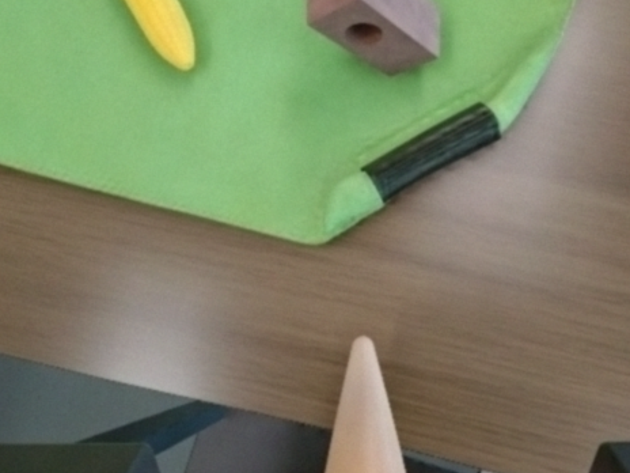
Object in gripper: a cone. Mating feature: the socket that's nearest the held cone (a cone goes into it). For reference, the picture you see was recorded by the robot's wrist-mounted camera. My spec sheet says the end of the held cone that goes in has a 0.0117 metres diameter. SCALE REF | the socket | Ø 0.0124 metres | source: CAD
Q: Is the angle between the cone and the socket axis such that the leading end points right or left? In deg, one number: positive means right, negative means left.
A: -1

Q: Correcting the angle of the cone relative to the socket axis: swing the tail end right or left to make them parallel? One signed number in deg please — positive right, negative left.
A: -1

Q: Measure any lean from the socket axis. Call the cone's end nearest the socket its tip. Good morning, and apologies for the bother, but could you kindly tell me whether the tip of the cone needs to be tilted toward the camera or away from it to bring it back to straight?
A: Toward

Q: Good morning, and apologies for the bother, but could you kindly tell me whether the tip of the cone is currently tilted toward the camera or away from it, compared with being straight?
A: Away

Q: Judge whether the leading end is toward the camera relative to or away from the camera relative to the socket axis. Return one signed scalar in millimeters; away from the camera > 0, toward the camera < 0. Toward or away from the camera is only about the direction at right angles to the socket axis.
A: -0.6
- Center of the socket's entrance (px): [363, 34]
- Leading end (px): [362, 336]
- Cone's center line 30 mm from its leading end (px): [364, 440]
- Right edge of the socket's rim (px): [383, 34]
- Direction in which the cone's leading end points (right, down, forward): [0.00, -0.95, 0.31]
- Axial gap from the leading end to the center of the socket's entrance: 95.1 mm
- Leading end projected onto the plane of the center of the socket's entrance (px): [365, 33]
